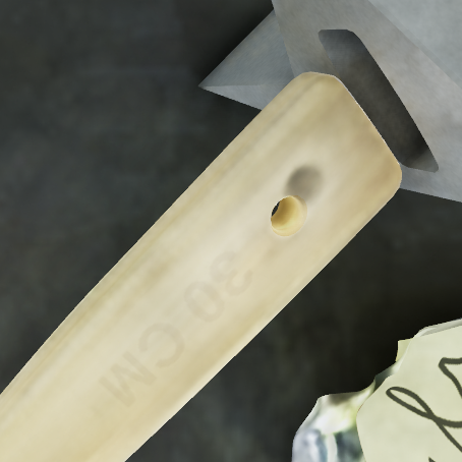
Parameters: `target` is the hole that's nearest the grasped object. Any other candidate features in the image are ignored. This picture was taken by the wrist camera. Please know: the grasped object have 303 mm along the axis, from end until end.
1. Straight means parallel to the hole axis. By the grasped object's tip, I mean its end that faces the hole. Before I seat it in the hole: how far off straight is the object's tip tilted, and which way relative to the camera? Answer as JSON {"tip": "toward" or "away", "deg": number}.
{"tip": "toward", "deg": 4}
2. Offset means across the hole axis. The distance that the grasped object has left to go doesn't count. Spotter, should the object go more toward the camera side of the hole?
Yes
